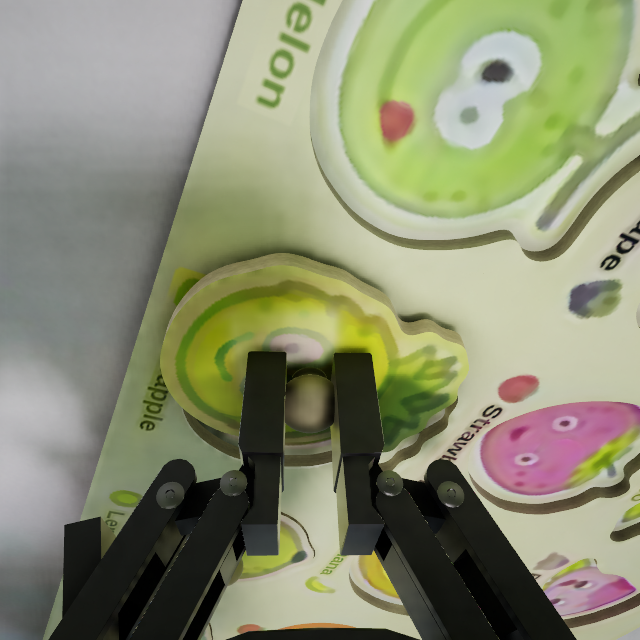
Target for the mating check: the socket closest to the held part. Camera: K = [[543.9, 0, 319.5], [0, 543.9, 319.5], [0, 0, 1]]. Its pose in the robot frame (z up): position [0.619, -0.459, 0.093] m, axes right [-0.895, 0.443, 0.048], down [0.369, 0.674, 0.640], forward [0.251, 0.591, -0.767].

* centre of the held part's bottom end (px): (315, 364)
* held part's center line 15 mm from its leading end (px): (318, 420)
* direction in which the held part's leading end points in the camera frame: [-0.03, -0.65, 0.75]
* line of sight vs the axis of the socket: 49°
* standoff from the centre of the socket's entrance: 2.1 mm
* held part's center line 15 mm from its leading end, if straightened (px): (319, 419)
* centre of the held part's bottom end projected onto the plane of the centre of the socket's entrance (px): (315, 358)
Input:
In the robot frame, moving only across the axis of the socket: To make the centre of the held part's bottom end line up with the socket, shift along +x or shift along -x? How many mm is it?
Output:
+x, 6.5 mm
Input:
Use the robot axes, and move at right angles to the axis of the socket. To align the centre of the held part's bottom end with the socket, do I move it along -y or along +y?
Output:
+y
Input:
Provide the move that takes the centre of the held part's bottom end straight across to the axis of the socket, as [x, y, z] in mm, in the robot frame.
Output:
[6.5, 15.6, 0.0]
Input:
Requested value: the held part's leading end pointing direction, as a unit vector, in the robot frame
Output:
[-0.02, -0.01, -1.00]
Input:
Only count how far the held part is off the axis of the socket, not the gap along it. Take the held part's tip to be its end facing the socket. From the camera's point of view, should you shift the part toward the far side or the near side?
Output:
The far side
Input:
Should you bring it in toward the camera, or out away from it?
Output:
Out away from it
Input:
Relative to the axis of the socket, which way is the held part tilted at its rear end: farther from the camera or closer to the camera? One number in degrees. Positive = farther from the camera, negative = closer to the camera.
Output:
1
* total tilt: 1°
